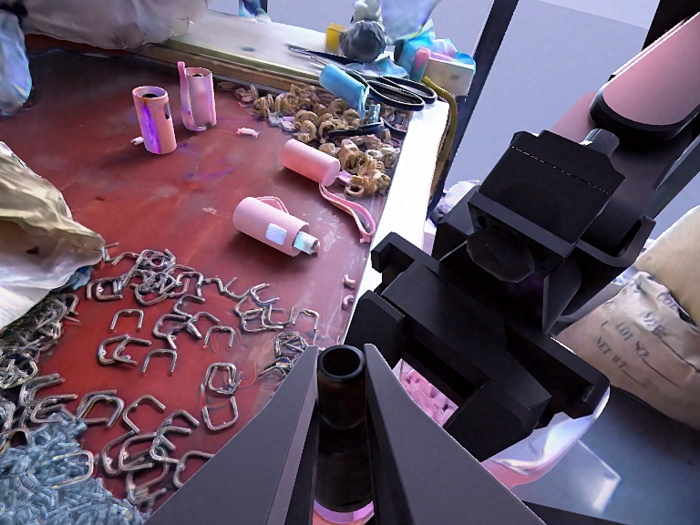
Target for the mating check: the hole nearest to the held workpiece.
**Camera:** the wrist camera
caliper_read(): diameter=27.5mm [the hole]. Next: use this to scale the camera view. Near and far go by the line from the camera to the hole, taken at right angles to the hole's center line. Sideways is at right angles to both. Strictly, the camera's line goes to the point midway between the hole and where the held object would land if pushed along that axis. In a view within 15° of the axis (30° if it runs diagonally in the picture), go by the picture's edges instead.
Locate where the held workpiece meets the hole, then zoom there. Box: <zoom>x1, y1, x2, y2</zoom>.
<zoom>250, 305, 470, 525</zoom>
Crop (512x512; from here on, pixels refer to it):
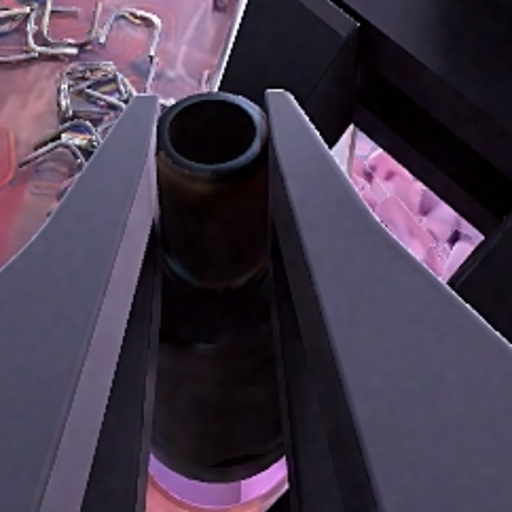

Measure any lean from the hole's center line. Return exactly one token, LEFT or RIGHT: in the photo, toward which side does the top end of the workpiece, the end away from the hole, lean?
LEFT

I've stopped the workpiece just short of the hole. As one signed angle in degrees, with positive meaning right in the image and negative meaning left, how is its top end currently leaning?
-15°

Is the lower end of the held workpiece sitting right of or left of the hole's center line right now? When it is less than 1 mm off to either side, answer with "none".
none

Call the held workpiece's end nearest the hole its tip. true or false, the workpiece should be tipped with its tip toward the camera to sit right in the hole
false

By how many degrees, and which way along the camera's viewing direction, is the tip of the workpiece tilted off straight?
8° toward the camera

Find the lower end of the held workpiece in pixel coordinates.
(220, 386)

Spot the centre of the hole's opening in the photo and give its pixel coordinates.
(217, 396)

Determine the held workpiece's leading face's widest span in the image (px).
186 px

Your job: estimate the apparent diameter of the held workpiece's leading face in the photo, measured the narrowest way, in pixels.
181 px

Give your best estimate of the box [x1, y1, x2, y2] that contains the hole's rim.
[127, 303, 305, 504]

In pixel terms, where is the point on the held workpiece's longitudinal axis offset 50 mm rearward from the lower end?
(212, 147)

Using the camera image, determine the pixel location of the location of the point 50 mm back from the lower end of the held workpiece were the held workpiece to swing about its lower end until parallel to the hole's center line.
(291, 243)

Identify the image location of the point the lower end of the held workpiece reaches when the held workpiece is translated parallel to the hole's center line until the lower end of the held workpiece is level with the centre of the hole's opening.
(214, 396)

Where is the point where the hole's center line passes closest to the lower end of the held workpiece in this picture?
(222, 386)
